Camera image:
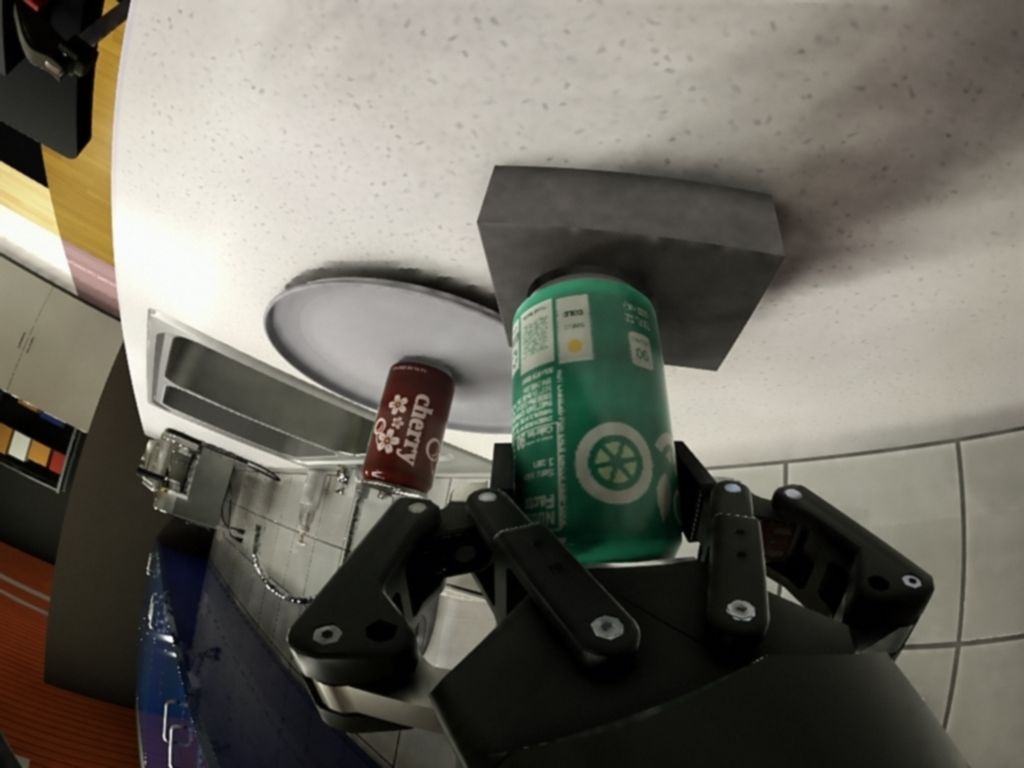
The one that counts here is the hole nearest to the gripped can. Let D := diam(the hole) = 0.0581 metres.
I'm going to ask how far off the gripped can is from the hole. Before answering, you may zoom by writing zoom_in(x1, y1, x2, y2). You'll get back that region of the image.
zoom_in(320, 100, 820, 600)
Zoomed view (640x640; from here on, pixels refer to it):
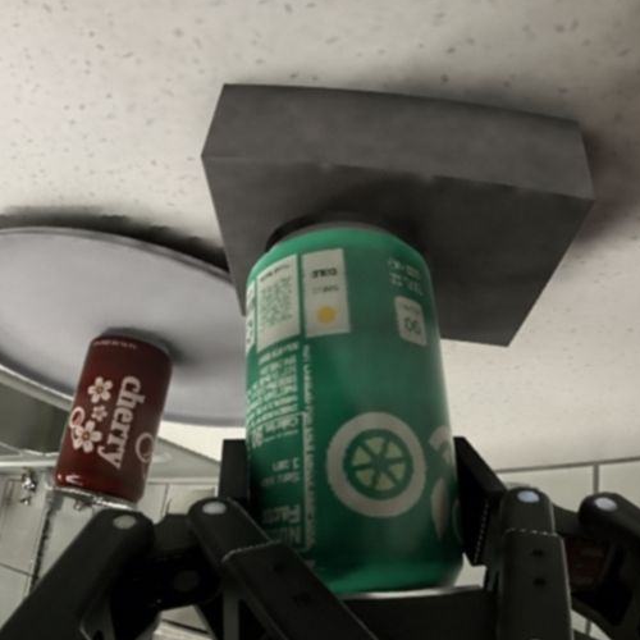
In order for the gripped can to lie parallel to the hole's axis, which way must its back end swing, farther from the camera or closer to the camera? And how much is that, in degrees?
Farther, 1 deg
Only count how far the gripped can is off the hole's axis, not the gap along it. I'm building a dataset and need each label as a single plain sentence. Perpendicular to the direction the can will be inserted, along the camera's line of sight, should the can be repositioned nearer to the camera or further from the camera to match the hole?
It should be repositioned further from the camera.
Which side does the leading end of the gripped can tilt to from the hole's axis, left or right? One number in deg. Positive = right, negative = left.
-10
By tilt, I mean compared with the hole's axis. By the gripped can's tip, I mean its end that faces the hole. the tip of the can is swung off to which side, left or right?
left
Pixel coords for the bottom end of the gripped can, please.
(336, 264)
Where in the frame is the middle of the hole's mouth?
(348, 264)
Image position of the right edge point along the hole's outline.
(430, 275)
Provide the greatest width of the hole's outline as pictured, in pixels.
168 px
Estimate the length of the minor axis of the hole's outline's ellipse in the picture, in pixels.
93 px
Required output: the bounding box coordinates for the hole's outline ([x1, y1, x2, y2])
[265, 211, 431, 306]
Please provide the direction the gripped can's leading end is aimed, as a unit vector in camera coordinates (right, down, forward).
[0.01, -0.91, 0.41]
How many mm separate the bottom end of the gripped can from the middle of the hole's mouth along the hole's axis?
9.0 mm
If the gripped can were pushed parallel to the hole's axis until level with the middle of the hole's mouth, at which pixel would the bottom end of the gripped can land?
(339, 241)
